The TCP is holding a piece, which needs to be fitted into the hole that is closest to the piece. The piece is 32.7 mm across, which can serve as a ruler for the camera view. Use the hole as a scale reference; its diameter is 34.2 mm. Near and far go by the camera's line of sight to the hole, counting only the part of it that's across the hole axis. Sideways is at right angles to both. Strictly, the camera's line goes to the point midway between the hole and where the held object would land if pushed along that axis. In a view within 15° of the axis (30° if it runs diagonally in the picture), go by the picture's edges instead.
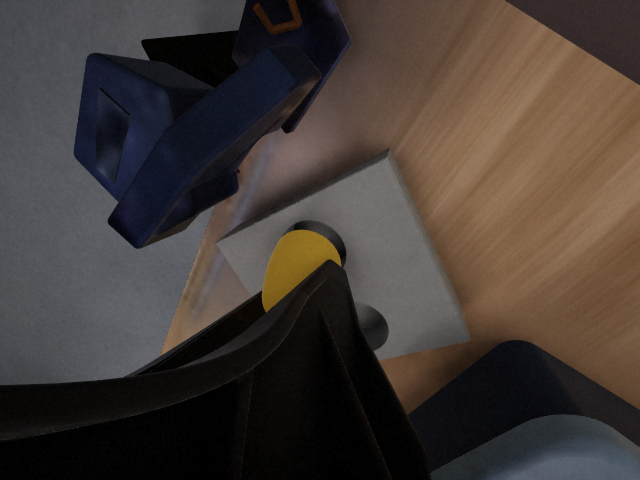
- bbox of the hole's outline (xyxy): [280, 220, 346, 282]
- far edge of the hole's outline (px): (298, 276)
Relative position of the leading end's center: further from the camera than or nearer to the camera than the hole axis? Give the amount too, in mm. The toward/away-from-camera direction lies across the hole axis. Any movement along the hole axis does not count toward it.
0.5 mm nearer
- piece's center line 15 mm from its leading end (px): (296, 278)
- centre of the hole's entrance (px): (312, 252)
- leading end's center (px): (307, 260)
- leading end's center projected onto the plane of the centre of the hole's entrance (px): (313, 251)
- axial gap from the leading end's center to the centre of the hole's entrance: 9.2 mm
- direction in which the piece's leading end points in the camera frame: [0.29, -0.45, 0.84]
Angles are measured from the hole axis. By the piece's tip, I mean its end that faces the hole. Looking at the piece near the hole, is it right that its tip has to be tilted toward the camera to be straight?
No
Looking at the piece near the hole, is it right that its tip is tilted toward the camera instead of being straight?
Yes
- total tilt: 4 deg
